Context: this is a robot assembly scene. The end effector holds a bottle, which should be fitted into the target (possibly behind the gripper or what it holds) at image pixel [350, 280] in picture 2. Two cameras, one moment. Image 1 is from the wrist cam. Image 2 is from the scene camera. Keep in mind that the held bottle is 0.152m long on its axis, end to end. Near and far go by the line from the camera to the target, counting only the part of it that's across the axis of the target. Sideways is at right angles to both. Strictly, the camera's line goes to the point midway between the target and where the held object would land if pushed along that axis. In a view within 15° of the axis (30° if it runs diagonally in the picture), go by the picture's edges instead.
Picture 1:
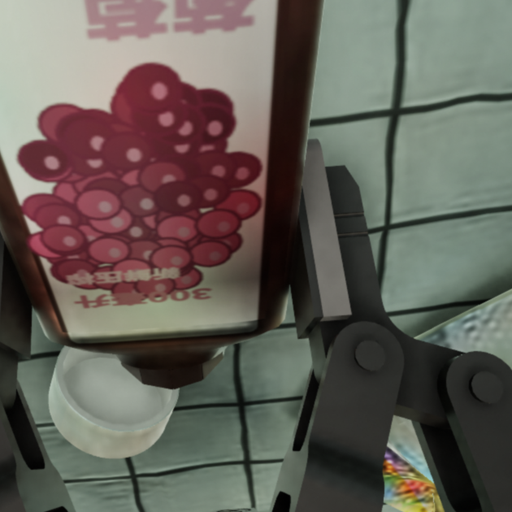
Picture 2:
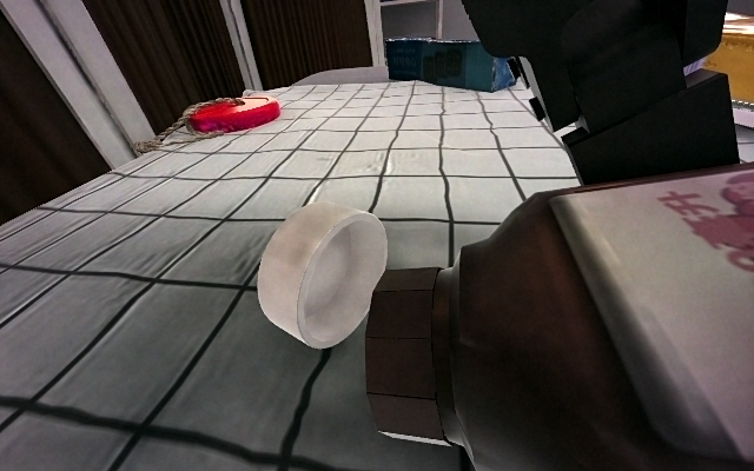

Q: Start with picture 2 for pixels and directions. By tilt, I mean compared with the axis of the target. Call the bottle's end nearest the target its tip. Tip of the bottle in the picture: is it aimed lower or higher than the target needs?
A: lower
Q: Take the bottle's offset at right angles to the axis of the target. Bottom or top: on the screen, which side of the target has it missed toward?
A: bottom
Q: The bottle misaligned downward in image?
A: Yes
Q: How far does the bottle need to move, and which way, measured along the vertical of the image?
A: 9.1 mm toward the top
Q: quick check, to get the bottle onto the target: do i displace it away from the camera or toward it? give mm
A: away from the camera, 5.6 mm
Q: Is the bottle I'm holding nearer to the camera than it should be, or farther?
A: It's nearer than it should be.
